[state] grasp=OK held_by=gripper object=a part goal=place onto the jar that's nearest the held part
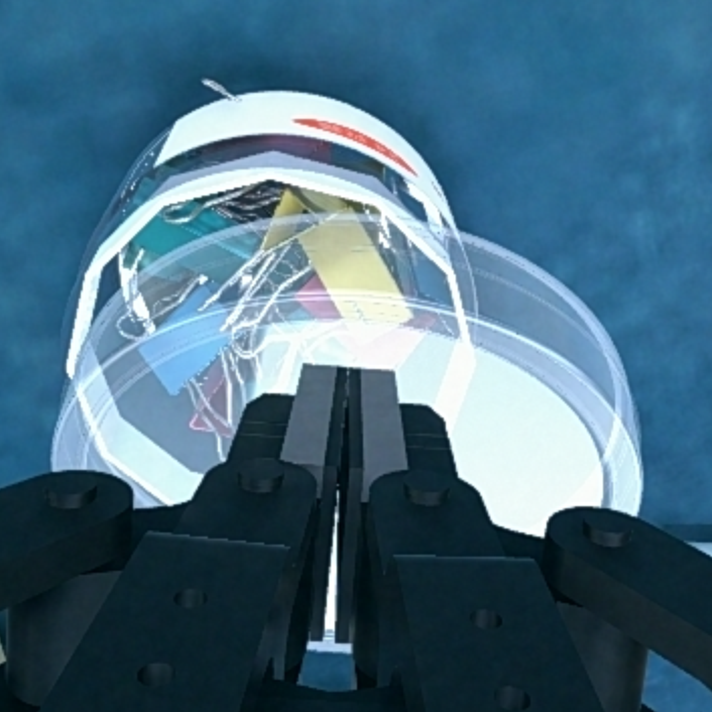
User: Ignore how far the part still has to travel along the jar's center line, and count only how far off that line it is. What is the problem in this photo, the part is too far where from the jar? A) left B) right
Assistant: B

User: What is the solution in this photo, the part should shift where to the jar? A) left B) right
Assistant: A

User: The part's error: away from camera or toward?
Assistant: Toward the camera.

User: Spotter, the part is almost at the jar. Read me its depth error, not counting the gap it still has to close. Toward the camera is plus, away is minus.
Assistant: +12.1 mm

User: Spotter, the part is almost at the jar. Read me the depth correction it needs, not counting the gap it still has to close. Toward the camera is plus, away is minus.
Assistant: -12.1 mm

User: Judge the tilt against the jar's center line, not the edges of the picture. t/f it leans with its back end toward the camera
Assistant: false

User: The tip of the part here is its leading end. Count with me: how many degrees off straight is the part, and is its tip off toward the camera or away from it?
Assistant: 18.4 degrees, toward the camera.

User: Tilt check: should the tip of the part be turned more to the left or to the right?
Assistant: left
